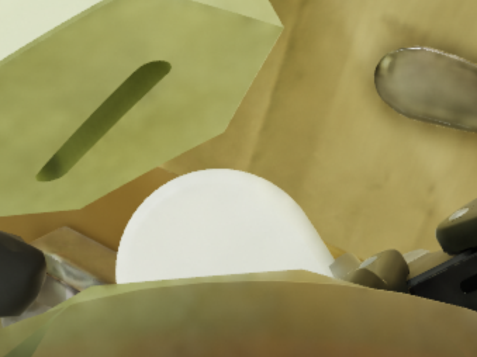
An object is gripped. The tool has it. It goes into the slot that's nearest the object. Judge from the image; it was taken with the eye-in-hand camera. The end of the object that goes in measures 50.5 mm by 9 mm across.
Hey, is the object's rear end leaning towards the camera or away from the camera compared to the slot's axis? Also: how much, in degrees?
away, 13°

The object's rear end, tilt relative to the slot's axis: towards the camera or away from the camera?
away
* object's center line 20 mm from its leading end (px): (206, 255)

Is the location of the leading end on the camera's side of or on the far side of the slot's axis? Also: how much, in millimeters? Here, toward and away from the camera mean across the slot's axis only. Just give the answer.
far side, 1.5 mm

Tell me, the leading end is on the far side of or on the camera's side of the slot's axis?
far side
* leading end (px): (160, 186)
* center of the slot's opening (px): (97, 125)
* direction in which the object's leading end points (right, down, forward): [-0.54, -0.82, -0.18]
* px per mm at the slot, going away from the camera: 1.8

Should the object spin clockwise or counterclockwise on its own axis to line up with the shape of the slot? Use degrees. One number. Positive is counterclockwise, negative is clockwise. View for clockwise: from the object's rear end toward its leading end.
29

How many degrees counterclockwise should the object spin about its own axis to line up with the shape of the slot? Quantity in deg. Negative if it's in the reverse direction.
29
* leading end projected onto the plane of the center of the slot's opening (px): (128, 114)
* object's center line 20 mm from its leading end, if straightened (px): (194, 260)
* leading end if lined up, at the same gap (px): (129, 199)

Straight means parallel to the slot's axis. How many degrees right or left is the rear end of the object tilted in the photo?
9° right.

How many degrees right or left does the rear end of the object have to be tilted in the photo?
9° left.
